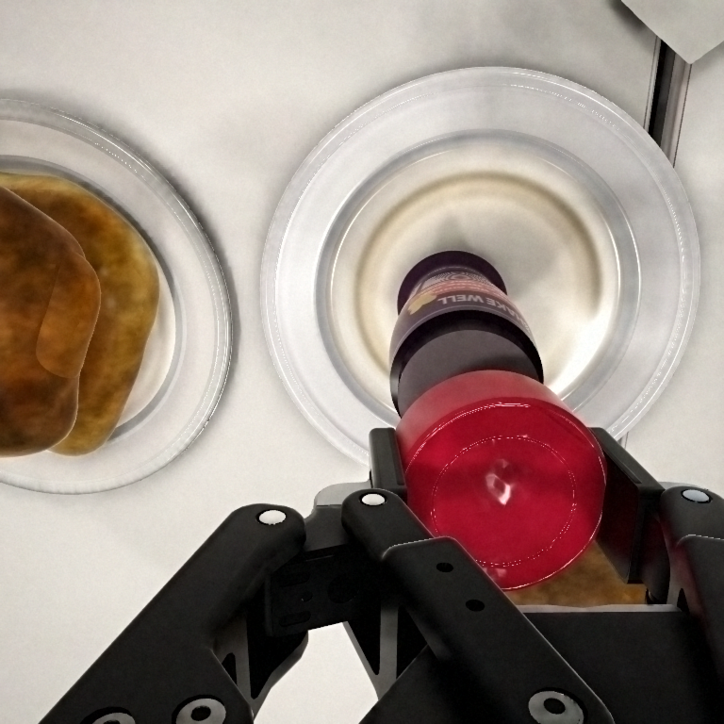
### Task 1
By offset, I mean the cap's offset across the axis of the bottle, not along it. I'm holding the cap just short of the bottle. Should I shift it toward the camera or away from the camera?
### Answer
I should shift it toward the camera.
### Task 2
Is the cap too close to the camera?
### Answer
No.
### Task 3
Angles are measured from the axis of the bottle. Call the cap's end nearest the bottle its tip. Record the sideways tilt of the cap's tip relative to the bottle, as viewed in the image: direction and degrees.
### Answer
Left, 7°
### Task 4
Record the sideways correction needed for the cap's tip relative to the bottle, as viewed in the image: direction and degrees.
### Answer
Right, 7°
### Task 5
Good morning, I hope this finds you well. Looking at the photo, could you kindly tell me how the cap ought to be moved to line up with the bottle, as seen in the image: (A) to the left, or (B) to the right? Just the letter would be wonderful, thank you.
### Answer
A
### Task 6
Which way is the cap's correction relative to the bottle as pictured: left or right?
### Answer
Left
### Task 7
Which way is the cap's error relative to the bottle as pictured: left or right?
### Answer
Right
